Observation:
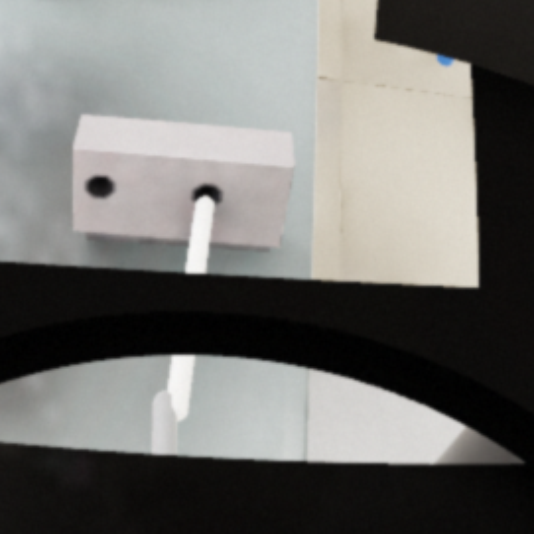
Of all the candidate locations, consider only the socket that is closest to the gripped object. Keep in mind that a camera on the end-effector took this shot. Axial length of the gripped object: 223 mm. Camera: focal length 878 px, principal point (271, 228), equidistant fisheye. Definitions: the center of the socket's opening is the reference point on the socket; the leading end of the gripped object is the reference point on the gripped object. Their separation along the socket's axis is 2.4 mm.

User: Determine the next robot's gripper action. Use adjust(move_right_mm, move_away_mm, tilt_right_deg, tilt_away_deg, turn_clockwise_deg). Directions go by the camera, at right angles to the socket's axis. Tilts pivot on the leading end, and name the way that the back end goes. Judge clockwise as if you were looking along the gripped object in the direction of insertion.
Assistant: adjust(0.6, 0.0, 0, -1, 0)
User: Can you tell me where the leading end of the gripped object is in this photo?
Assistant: (205, 200)
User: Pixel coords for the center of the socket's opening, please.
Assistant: (207, 195)
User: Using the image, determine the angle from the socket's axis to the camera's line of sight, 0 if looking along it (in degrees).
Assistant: 37 degrees
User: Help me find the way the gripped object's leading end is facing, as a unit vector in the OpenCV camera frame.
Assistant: [-0.03, -0.64, 0.77]
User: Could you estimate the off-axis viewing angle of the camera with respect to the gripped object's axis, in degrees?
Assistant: 38 degrees
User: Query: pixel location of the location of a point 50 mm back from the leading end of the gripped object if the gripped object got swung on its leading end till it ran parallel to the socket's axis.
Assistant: (201, 304)
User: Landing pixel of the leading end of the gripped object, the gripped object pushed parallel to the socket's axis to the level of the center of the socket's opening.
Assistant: (205, 195)
